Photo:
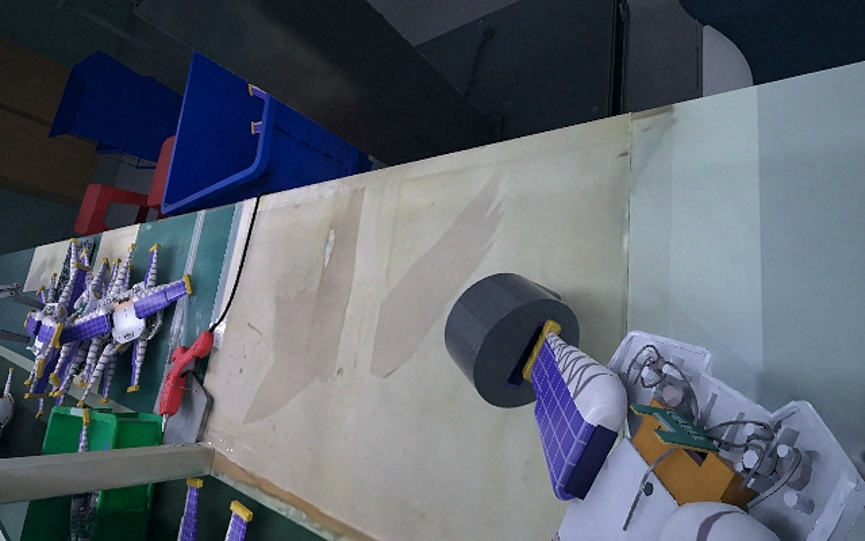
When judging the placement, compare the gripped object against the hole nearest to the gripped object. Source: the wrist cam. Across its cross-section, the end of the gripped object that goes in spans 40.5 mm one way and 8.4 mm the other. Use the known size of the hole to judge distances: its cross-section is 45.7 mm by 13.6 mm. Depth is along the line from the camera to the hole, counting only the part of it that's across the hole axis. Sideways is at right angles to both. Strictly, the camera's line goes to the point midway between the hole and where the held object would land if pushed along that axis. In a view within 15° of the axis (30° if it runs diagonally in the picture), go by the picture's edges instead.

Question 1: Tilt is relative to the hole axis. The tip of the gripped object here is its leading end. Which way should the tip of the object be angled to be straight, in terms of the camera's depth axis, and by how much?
Toward the camera, 30°

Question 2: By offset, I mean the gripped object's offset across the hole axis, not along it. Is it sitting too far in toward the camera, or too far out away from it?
Too far in toward the camera

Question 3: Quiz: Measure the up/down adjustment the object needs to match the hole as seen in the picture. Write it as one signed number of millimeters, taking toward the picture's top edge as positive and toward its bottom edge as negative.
-8.4 mm

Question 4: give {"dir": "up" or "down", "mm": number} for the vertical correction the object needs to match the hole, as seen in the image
{"dir": "down", "mm": 8.4}

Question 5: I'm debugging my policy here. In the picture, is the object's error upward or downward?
Upward
